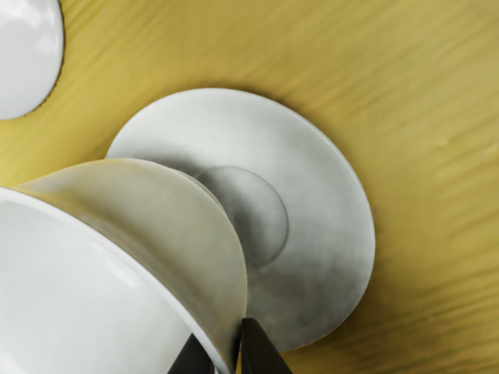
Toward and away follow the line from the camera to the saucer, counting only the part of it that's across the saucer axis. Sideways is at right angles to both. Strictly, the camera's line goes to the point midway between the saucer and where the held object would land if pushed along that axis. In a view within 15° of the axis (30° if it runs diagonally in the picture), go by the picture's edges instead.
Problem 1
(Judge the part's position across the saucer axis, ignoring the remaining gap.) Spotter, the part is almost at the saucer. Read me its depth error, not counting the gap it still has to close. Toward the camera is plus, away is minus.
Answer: +0.7 mm
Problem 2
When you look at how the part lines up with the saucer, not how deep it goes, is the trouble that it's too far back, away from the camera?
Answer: No
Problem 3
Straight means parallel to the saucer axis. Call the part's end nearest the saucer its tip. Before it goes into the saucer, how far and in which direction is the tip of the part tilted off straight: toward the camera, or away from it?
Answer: 12° toward the camera
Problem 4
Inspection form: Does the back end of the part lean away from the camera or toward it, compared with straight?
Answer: The back end leans 12° away from the camera.
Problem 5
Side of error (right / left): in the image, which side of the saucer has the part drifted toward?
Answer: Left
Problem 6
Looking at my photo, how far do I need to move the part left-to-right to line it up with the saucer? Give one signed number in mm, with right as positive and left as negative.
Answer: +13.3 mm
